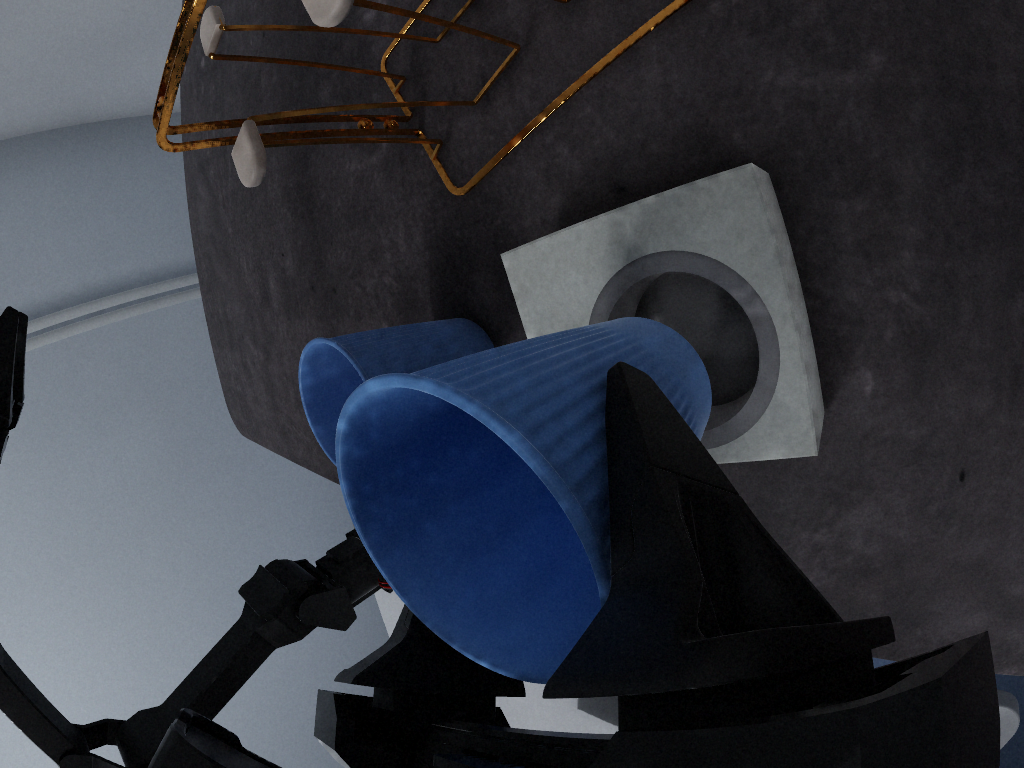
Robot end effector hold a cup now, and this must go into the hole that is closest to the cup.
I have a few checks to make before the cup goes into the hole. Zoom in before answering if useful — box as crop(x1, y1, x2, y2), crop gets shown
crop(270, 70, 820, 620)
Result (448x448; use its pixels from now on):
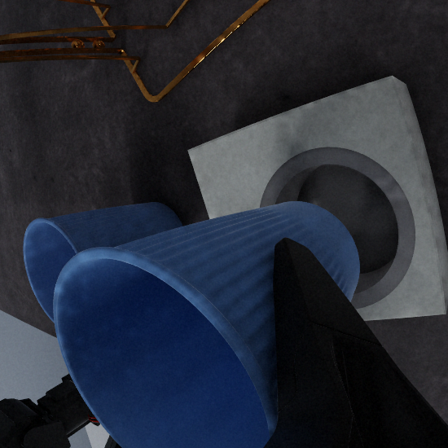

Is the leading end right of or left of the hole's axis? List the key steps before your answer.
Leading end at [302, 260], hole at [332, 232]
Gap along the axis ≈ 17.2 mm
Pushed straight in, it lands at [315, 249]
Its miss has a component of 14.8 px left
Scale that way ≈ 1.87 px/mm
Offset = 14.8 / 1.87 = 7.9 mm
Answer: left

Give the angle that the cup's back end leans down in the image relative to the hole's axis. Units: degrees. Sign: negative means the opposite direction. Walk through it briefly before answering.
Leading end at [302, 260]
50 mm back along its center line: [250, 305]
If it were straight, that would be at [250, 302]
The difference has a component of 3.1 px down in the image
At about 2.3 px/mm, that's 3.1 / 2.3 = 1.3 mm
Its back end leans asin(1.3 / 50) = 1° that way, so its leading end points up in the image
Answer: 1

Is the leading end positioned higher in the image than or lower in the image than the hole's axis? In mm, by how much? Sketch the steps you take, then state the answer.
Leading end at [302, 260], hole at [332, 232]
Gap along the axis ≈ 17.2 mm
Pushed straight in, it lands at [315, 249]
Its miss has a component of 20.7 px down in the image
Scale that way ≈ 1.87 px/mm
Offset = 20.7 / 1.87 = 11.1 mm
Answer: lower, 11.1 mm

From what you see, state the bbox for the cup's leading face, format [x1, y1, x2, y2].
[250, 200, 360, 314]

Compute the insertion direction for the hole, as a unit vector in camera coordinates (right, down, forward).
[0.60, -0.31, 0.73]

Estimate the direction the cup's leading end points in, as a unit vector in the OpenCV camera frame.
[0.60, -0.33, 0.72]
